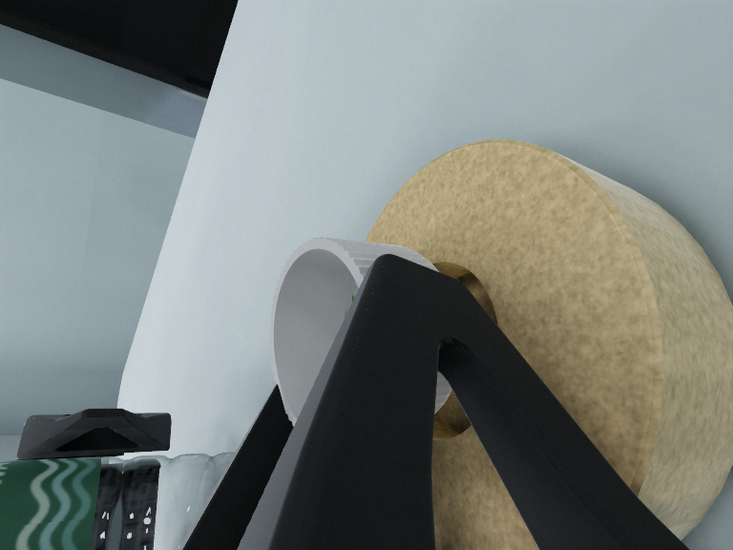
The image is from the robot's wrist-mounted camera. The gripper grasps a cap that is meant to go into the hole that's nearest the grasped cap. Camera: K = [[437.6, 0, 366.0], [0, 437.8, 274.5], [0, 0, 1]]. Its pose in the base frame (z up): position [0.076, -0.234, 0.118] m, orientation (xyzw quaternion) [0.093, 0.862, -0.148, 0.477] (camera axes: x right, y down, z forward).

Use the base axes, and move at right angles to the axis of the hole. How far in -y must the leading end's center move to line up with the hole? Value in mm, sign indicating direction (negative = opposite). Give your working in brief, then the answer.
Move down in the image ≈ 1.6 mm, along [0.25, 0.97, 0.00]
Move away from the camera ≈ 0.3 mm, along [0.97, -0.25, 0.00]
y: 1.6 × 0.97 + 0.3 × -0.25 = 1.5 mm
=> -1.5
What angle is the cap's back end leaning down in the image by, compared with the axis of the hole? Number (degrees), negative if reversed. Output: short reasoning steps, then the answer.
Leading end at [397, 334]
10 mm back along its center line: [351, 337]
If it were straight, that would be at [348, 328]
The difference has a component of 8.8 px down in the image
At about 6.18 px/mm, that's 8.8 / 6.18 = 1.4 mm
Its back end leans asin(1.4 / 10) = 8° that way, so its leading end points up in the image
=> 8
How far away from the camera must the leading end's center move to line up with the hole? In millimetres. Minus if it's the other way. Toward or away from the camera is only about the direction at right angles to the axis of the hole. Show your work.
Leading end at [397, 334], hole at [431, 347]
Gap along the axis ≈ 8.2 mm
Pushed straight in, it lands at [433, 338]
Its miss has a component of 0.9 px toward the camera
Scale that way ≈ 3.5 px/mm
Offset = 0.9 / 3.5 = 0.3 mm
=> 0.3
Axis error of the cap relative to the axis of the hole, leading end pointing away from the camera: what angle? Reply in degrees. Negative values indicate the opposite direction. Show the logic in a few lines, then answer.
Leading end at [397, 334]
10 mm back along its center line: [351, 337]
If it were straight, that would be at [348, 328]
The difference has a component of 3.1 px toward the camera
At about 2.98 px/mm, that's 3.1 / 2.98 = 1.0 mm
Its back end leans asin(1.0 / 10) = 6° that way, so its leading end points away from the camera
=> 6
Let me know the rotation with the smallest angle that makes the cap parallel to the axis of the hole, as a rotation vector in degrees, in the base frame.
[9, 4, 0]
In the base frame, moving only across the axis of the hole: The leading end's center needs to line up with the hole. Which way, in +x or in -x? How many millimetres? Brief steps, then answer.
Move down in the image ≈ 1.6 mm, along [0.25, 0.97, 0.00]
Move away from the camera ≈ 0.3 mm, along [0.97, -0.25, 0.00]
x: 1.6 × 0.25 + 0.3 × 0.97 = 0.7 mm
=> +x, 0.7 mm
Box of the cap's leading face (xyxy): [347, 247, 466, 425]
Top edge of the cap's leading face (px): [397, 247]
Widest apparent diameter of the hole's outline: 179 px
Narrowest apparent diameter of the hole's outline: 116 px
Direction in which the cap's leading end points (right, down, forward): [0.80, 0.03, 0.60]
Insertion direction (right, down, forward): [0.85, 0.17, 0.50]
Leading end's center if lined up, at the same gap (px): [395, 343]
